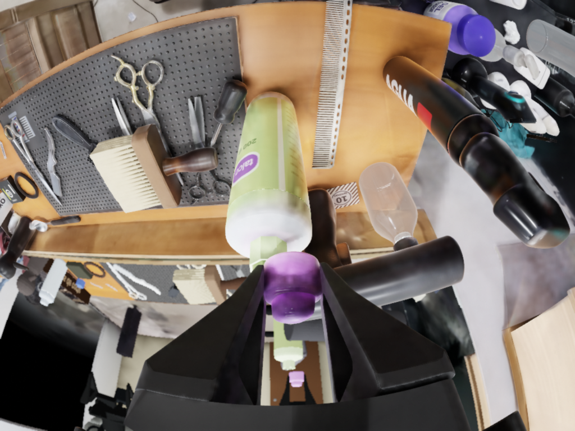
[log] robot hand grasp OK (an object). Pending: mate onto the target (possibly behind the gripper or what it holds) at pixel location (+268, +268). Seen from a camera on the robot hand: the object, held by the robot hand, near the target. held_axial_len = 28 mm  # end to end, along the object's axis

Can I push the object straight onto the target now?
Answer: No. Move the object 11.9 mm left and 14.5 mm to the far side. Then push it straight on.
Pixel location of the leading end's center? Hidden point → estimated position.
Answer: [291, 265]
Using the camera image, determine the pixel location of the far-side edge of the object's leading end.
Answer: [290, 277]
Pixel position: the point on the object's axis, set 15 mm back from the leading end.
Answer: [292, 293]
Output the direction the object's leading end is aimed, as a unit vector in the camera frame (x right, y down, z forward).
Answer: [-0.04, -0.76, 0.65]
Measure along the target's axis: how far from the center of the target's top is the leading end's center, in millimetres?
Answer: 6.4 mm
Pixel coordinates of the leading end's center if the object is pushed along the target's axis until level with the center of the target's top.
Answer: [290, 254]
